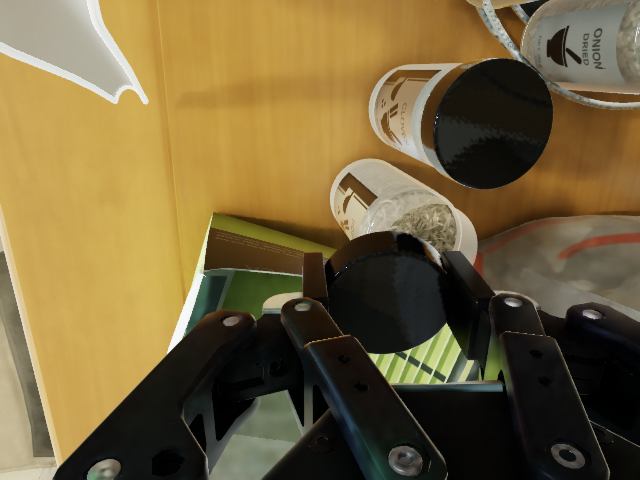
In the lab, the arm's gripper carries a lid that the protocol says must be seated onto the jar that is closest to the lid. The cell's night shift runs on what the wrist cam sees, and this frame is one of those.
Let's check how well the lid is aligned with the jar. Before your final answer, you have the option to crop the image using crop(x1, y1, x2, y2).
crop(190, 100, 560, 470)
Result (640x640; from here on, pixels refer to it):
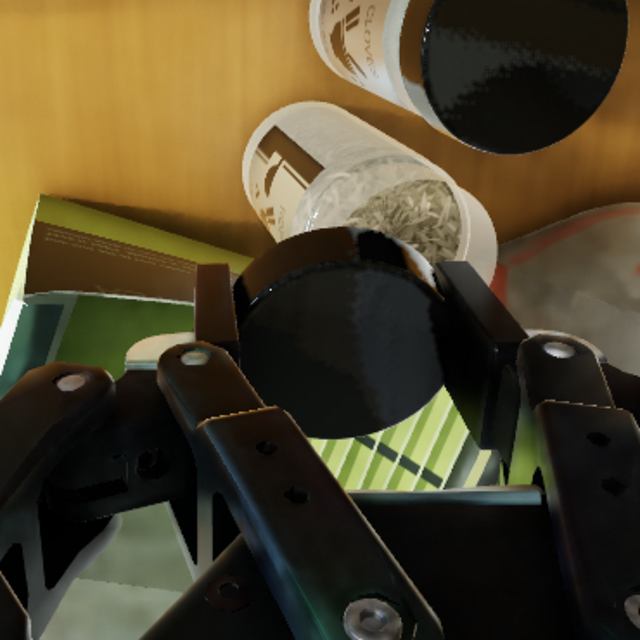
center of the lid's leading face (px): [333, 318]
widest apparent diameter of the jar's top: 181 px
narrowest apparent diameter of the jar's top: 156 px
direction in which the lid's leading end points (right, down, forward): [-0.02, -0.54, 0.84]
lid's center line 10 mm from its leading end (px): [339, 350]
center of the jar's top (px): [388, 243]

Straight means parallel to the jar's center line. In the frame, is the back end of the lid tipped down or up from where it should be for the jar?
down

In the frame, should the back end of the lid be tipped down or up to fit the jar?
up

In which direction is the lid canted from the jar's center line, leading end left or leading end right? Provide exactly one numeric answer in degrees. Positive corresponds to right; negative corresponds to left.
8.8

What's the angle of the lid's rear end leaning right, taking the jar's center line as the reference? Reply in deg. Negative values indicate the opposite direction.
-8.8
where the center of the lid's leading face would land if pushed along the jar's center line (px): [302, 275]

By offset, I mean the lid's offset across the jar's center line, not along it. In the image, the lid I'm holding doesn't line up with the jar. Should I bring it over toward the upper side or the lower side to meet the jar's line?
upper

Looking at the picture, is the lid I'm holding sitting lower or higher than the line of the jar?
lower

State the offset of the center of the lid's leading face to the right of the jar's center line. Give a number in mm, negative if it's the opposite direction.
-20.8

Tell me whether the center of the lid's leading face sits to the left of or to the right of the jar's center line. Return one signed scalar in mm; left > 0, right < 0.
20.8
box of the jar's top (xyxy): [303, 158, 472, 323]
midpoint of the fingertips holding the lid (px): [327, 302]
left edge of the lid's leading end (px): [223, 316]
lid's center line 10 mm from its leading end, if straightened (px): [348, 340]
